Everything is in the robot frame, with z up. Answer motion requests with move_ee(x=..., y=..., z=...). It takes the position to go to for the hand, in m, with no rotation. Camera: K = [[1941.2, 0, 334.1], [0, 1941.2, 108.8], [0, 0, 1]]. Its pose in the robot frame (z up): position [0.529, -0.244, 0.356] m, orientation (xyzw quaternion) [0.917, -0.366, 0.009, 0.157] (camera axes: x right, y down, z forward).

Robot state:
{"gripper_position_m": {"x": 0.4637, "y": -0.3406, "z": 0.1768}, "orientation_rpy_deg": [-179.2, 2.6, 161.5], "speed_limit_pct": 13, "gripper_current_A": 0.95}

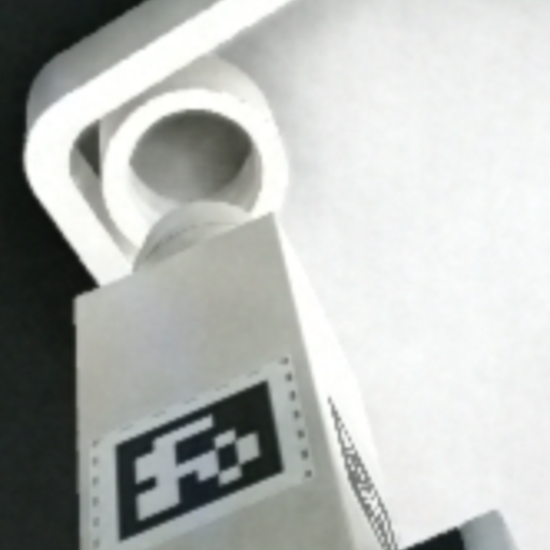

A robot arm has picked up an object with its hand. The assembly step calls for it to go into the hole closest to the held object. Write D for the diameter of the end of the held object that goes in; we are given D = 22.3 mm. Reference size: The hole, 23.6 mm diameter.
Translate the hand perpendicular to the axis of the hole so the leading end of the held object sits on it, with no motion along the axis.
move_ee(x=0.4629, y=-0.3433, z=0.1768)
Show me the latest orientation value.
[-179.2, 2.6, 161.5]
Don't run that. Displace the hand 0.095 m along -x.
move_ee(x=0.3687, y=-0.3406, z=0.1768)
